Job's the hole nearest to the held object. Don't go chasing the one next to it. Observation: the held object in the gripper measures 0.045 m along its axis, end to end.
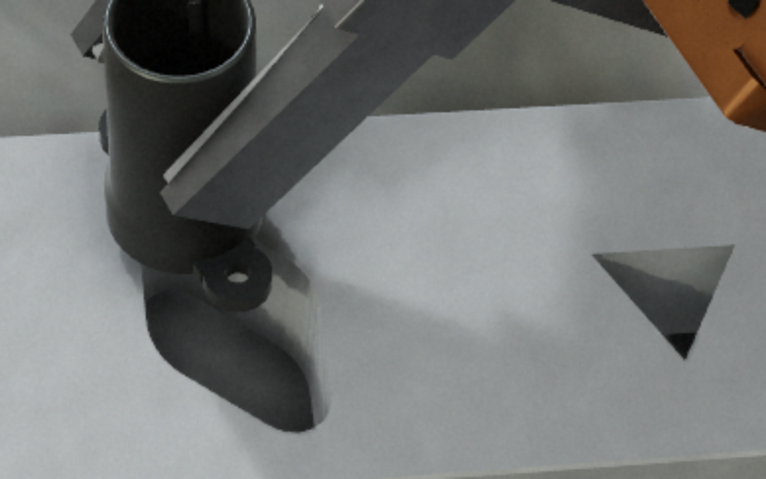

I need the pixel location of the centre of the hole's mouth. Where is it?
(233, 314)
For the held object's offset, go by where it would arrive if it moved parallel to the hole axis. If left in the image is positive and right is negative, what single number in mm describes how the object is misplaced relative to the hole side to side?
+8.2 mm
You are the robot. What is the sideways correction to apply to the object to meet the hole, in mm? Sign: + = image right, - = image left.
+8.2 mm
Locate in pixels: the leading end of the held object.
(184, 209)
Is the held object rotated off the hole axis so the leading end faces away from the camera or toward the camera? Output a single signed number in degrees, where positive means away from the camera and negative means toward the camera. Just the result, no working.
-3
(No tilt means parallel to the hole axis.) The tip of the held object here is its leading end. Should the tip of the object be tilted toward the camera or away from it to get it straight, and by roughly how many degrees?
Away from the camera, 3°
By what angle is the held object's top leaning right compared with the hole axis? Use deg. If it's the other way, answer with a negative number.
-2
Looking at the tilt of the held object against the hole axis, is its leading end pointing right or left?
Right
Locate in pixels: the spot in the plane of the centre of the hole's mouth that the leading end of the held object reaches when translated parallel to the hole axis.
(184, 222)
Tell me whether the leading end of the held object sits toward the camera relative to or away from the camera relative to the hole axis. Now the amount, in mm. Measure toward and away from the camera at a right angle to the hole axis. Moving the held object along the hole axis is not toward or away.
Away, 15.8 mm
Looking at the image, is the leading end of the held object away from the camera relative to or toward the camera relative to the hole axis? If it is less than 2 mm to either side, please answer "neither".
Away
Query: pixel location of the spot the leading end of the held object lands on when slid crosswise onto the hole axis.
(234, 301)
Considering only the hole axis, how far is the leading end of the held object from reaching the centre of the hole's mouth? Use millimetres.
3.8 mm
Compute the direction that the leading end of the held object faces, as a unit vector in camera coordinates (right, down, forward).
[-0.04, 0.55, 0.83]
